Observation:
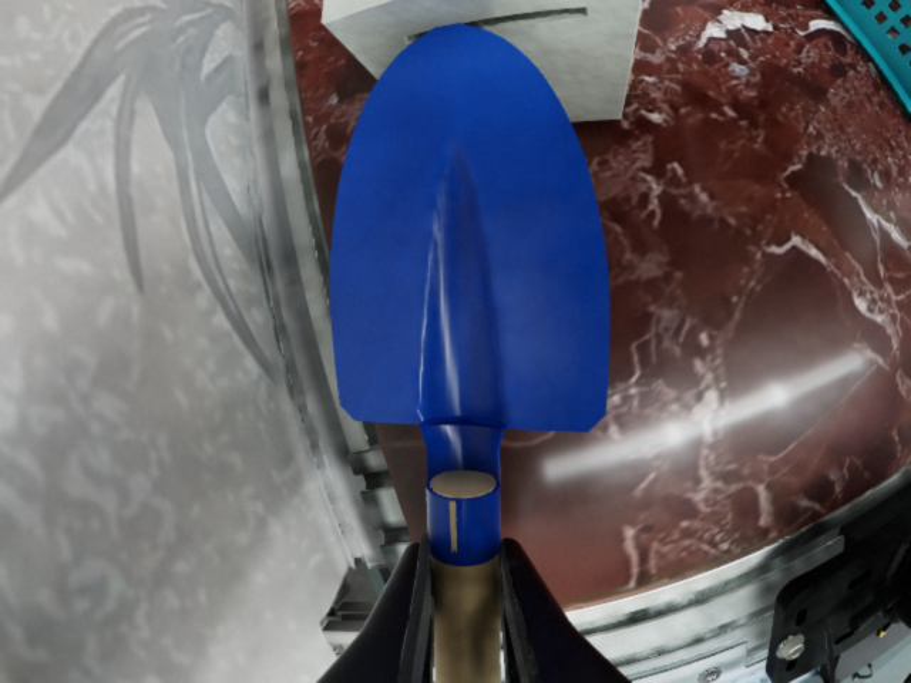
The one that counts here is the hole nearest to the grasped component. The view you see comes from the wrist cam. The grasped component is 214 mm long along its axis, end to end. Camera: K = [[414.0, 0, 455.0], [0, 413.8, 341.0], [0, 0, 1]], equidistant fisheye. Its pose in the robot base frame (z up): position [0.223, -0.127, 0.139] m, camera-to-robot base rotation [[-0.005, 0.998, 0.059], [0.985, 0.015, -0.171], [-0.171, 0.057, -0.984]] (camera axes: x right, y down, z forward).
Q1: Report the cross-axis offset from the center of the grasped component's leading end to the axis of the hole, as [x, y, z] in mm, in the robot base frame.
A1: [-0.7, 11.1, -3.4]
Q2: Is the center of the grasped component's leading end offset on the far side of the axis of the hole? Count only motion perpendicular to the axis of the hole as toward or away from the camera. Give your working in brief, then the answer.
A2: Leading end at (447, 26), hole at (494, 24)
Gap along the axis ≈ 1.6 mm
Pushed straight in, it lands at (446, 21)
Its miss has a component of 6.2 px to the near side
Scale that way ≈ 2.47 px/mm
Offset = 6.2 / 2.47 = 2.5 mm
So: No
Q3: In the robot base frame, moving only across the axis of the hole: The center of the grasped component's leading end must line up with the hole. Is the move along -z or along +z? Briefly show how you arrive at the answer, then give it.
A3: Move right ≈ 11.3 mm, along [-0.06, 1.00, -0.08]
Move to the far side ≈ 2.5 mm, along [0.00, -0.08, -1.00]
z: 11.3 × -0.08 + 2.5 × -1.0 = -3.4 mm
So: -z
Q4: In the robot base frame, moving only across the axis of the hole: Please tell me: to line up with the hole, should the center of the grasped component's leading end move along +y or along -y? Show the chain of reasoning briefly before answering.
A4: Move right ≈ 11.3 mm, along [-0.06, 1.00, -0.08]
Move to the far side ≈ 2.5 mm, along [0.00, -0.08, -1.00]
y: 11.3 × 1.0 + 2.5 × -0.08 = 11.1 mm
So: +y
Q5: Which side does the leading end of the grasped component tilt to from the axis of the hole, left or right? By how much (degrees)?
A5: Right, 1°
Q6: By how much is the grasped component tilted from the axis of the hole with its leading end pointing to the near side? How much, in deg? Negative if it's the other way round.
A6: +4
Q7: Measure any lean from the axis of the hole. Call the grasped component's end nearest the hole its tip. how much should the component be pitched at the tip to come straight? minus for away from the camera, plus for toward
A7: -4°
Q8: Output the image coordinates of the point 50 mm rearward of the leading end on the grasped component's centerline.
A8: (455, 221)
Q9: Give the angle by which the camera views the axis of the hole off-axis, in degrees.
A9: 49°
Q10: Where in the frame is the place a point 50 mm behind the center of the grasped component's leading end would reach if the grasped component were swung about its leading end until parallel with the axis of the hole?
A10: (459, 217)
